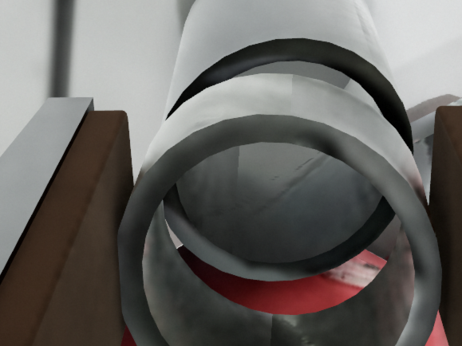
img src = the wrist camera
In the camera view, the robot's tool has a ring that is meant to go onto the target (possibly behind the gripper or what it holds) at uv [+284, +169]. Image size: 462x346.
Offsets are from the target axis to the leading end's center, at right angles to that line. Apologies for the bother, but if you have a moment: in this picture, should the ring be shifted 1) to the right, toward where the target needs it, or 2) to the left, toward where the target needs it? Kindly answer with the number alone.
1
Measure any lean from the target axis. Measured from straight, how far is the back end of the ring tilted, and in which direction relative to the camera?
8°, toward the camera
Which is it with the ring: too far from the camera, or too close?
Too far from the camera, 1.8 mm.
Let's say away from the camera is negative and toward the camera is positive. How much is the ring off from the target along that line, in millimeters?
-1.8 mm
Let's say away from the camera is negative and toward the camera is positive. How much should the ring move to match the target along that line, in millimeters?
+1.8 mm
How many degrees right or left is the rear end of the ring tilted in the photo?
2° left.
